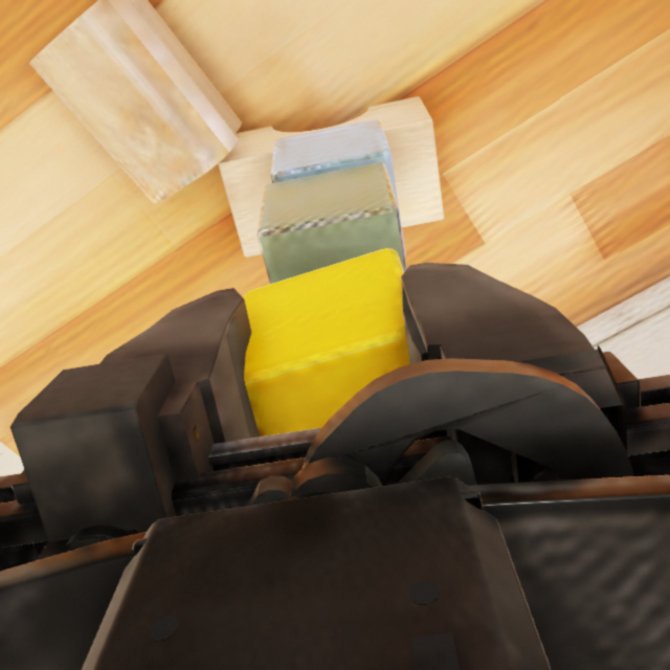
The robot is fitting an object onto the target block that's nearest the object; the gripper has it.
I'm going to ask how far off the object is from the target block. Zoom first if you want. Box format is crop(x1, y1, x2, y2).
crop(190, 150, 540, 500)
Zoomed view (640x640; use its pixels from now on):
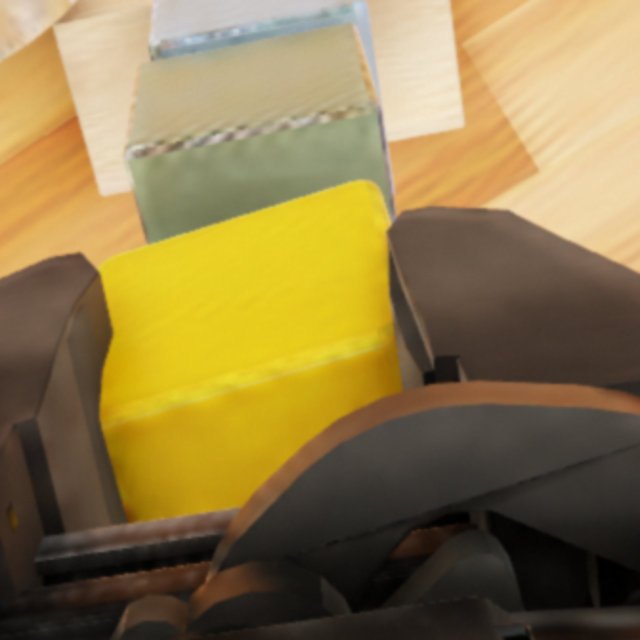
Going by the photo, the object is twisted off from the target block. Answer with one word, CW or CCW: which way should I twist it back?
CW
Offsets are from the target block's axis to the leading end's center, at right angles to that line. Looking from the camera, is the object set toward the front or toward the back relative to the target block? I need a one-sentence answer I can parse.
It is set toward the front.
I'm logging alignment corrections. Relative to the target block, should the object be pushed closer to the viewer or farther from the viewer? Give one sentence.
It should be pushed farther from the viewer.
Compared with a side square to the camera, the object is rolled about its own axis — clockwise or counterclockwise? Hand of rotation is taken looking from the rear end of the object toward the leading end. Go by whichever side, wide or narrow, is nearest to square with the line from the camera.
Counterclockwise
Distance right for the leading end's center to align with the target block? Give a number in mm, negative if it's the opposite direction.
0
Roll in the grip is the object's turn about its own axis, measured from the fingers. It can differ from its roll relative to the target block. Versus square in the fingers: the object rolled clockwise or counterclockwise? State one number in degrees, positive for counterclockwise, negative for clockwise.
9
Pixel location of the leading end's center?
(278, 338)
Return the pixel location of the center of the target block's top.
(273, 241)
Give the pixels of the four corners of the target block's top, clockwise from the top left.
(119, 151), (381, 101), (414, 324), (176, 366)
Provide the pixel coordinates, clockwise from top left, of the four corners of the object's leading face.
(94, 257), (373, 171), (447, 412), (195, 483)
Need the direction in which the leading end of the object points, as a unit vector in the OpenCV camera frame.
[-0.03, -0.52, 0.86]
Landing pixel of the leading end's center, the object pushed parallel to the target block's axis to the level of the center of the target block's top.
(269, 228)
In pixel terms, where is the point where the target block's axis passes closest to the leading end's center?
(282, 351)
